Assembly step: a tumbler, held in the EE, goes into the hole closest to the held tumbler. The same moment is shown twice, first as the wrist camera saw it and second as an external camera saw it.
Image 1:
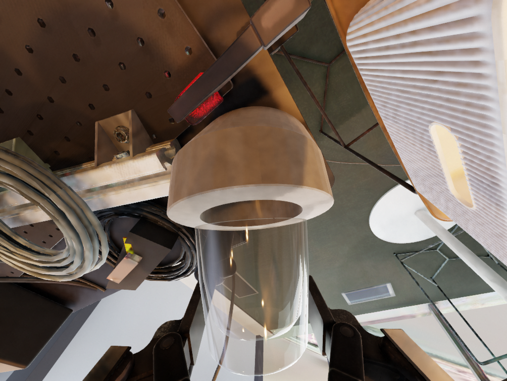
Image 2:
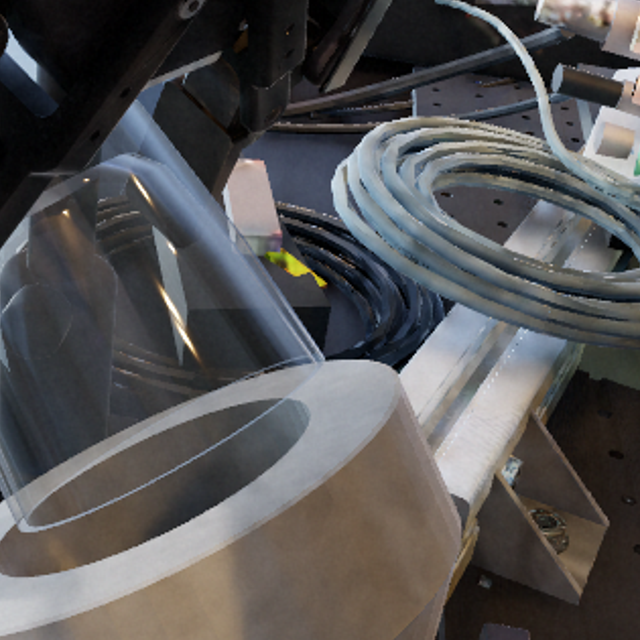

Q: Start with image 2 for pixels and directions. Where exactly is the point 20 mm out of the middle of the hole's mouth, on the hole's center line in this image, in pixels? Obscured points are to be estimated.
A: (114, 404)
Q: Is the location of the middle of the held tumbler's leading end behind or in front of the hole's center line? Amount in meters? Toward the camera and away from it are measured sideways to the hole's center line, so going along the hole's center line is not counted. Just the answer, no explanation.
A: 0.0105 m in front
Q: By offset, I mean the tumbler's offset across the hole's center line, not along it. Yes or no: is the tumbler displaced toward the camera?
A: Yes
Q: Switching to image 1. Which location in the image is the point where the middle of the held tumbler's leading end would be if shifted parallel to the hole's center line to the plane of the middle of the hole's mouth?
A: (250, 212)
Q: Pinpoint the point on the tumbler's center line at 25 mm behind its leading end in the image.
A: (253, 262)
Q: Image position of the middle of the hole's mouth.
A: (251, 216)
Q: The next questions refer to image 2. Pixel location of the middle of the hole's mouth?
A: (151, 480)
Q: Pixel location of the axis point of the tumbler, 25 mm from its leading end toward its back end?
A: (117, 340)
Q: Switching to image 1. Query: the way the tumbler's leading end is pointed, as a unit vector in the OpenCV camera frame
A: [-0.07, -0.96, 0.26]
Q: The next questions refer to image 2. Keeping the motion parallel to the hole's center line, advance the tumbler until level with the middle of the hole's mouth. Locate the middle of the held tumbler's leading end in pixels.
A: (190, 475)
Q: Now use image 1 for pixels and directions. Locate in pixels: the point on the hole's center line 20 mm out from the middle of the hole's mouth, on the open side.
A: (253, 242)
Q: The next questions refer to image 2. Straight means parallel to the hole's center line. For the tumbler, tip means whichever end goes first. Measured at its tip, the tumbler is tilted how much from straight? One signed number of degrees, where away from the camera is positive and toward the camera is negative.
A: -6°
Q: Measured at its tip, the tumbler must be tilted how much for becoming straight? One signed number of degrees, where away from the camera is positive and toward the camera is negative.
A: +6°
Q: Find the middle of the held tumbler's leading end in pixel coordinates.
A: (172, 438)
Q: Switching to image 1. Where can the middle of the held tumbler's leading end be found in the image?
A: (251, 225)
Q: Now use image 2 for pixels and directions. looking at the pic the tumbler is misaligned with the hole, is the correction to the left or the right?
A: to the left
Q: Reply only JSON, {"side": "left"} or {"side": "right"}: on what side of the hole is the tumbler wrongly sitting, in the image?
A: {"side": "right"}
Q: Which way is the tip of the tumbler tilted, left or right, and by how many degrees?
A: Right, 3 degrees
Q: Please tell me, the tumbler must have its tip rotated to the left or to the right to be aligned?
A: To the left.
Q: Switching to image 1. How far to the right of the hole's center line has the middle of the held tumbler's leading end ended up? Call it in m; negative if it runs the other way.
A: -0.0009
